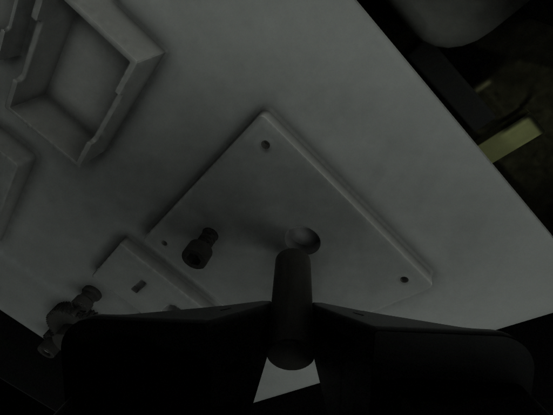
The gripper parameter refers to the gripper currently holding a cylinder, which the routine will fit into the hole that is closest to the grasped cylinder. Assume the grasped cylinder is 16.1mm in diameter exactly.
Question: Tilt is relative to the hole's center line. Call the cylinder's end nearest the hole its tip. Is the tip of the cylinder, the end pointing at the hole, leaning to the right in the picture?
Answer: No
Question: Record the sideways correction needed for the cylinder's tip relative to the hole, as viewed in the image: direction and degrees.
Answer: Right, 11°
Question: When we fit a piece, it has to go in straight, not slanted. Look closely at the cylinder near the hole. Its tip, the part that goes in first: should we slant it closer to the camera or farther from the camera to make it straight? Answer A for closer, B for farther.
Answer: A
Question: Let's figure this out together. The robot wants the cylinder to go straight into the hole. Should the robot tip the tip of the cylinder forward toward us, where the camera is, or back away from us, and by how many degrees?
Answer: Forward toward us, 7 degrees.
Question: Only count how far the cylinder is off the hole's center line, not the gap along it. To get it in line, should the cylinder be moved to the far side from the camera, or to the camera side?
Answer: To the camera side, 3 mm.
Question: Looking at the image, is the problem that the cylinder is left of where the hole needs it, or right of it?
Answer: It's left of it.
